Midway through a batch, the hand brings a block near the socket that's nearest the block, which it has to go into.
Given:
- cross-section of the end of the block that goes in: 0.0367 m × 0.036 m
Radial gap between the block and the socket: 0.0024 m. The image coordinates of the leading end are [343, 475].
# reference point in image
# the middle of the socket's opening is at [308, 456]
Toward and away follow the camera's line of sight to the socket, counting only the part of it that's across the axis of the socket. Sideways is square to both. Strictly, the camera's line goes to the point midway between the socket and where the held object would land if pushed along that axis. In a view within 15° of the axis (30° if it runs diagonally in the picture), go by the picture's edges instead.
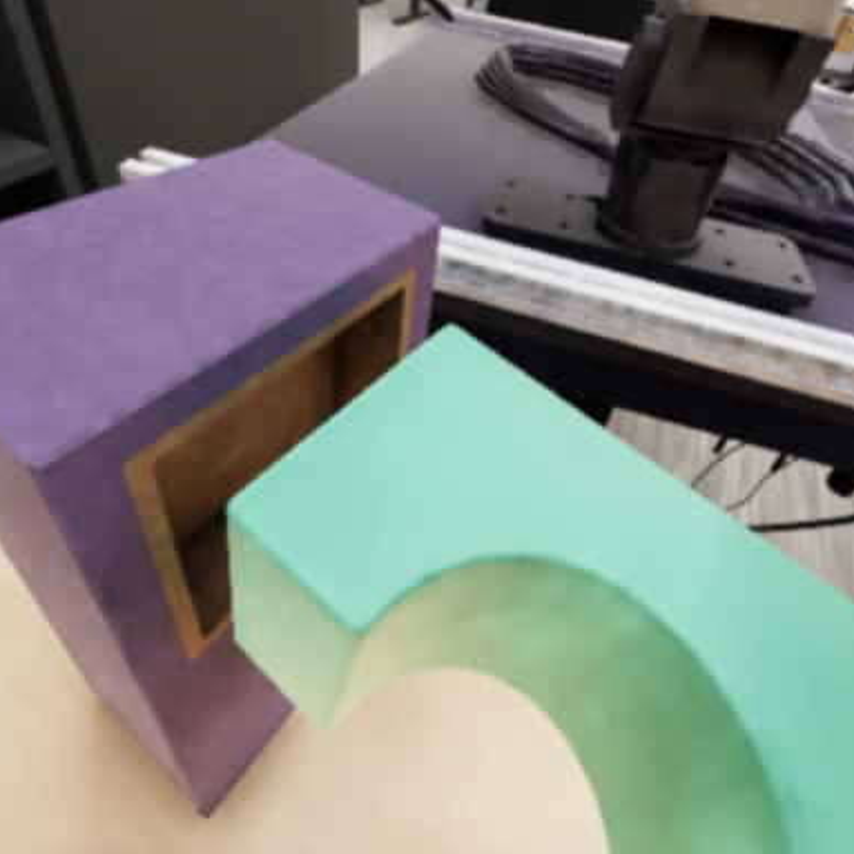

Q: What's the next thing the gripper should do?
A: Tilt the block's tail end 5° up in the image and 6° toward the camera, pivoting on its leading end. Move the block 5.1 mm away from the camera. Then push it straight in.
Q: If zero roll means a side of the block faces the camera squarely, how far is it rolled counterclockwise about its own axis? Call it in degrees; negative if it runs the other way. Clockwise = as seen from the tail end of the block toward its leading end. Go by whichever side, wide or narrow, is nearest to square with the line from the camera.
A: -25
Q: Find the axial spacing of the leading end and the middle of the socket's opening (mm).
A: 8.5 mm
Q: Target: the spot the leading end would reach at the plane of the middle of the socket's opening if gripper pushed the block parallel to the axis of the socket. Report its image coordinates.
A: [298, 443]
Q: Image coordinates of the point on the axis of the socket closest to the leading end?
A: [351, 487]
